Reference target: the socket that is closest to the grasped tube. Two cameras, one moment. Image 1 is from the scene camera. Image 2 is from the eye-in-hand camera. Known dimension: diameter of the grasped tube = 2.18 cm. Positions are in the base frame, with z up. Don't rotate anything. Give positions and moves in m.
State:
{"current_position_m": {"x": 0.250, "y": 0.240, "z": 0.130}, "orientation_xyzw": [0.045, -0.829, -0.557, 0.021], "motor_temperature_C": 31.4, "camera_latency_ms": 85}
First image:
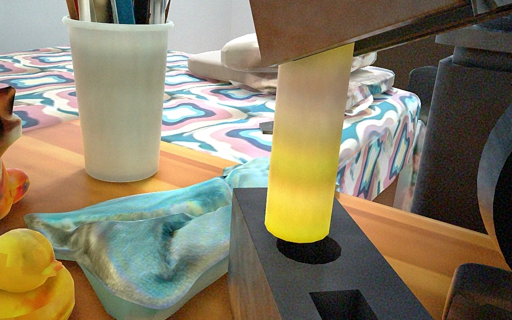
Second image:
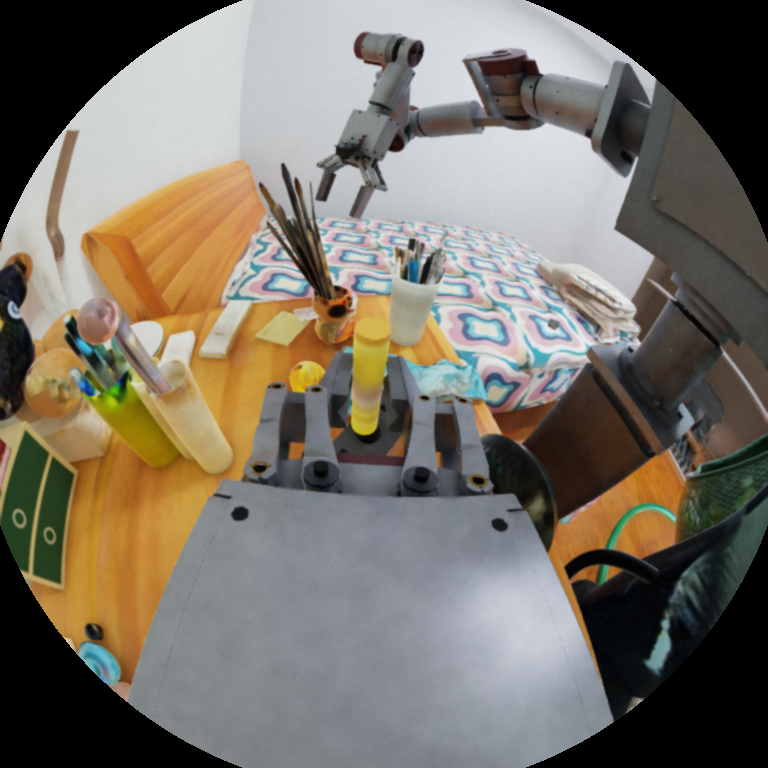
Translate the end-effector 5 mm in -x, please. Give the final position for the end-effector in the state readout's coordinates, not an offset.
{"x": 0.245, "y": 0.240, "z": 0.130}

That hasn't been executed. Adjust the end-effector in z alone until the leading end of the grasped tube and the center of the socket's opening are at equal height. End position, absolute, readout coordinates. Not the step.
{"x": 0.250, "y": 0.240, "z": 0.122}
